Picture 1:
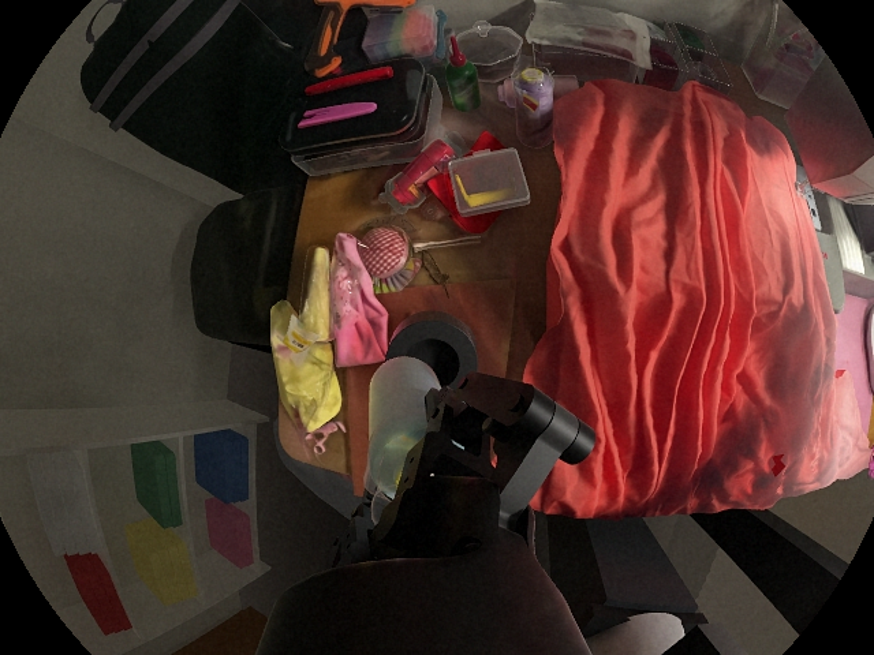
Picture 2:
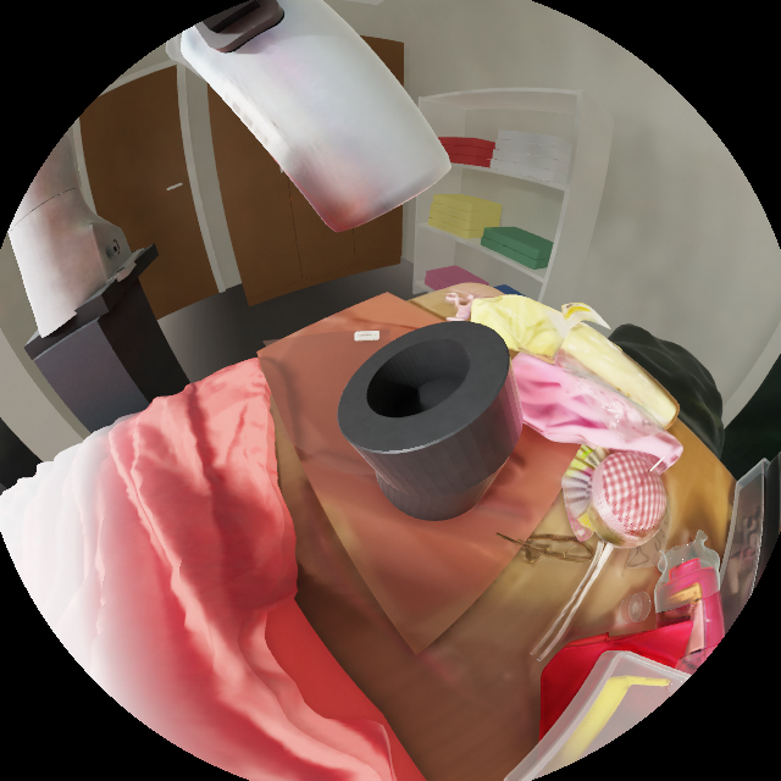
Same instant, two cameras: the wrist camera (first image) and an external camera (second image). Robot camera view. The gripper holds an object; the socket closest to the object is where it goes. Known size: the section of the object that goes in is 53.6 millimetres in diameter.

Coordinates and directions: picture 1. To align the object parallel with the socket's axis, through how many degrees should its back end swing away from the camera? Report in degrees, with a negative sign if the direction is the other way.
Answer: 5.0
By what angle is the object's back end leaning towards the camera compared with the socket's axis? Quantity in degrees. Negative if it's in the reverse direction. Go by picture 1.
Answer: 5.0
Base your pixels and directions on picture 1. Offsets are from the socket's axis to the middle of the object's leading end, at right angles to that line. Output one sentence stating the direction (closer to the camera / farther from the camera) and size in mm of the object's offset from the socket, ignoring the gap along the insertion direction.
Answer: The object is 14 mm closer to the camera.
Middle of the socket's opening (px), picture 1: (431, 365)
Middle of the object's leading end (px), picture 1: (404, 387)
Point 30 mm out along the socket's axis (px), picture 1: (431, 378)
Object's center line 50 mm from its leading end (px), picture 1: (409, 416)
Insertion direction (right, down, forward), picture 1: [-0.02, -0.29, 0.96]
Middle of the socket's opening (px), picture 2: (416, 373)
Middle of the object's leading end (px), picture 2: (392, 197)
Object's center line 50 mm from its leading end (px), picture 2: (318, 98)
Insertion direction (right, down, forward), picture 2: [0.45, 0.69, 0.56]
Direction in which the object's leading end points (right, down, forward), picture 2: [0.52, 0.56, 0.64]
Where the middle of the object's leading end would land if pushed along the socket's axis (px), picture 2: (465, 354)
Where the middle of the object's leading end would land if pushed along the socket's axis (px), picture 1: (409, 351)
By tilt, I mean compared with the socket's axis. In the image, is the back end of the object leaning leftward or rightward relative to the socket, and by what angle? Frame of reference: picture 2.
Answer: Leftward, 5.5°
